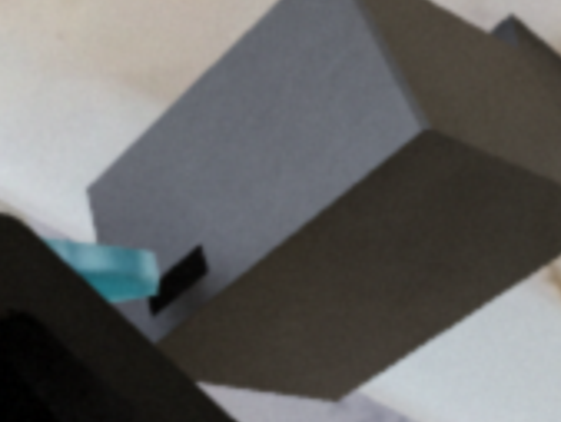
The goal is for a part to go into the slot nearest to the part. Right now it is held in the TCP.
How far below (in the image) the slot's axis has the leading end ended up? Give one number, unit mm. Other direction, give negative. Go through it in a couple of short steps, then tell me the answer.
Leading end at (157, 280), slot at (176, 281)
Gap along the axis ≈ 3.0 mm
Pushed straight in, it lands at (176, 284)
Its miss has a component of 3.1 px down in the image
Scale that way ≈ 8.65 px/mm
Offset = 3.1 / 8.65 = 0.4 mm
So: +0.4
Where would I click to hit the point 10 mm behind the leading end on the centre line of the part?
(88, 275)
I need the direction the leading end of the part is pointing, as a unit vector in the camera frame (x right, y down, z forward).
[0.77, 0.22, 0.60]
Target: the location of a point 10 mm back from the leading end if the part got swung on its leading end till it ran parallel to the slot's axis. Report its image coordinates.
(88, 265)
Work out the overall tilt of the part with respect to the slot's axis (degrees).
6
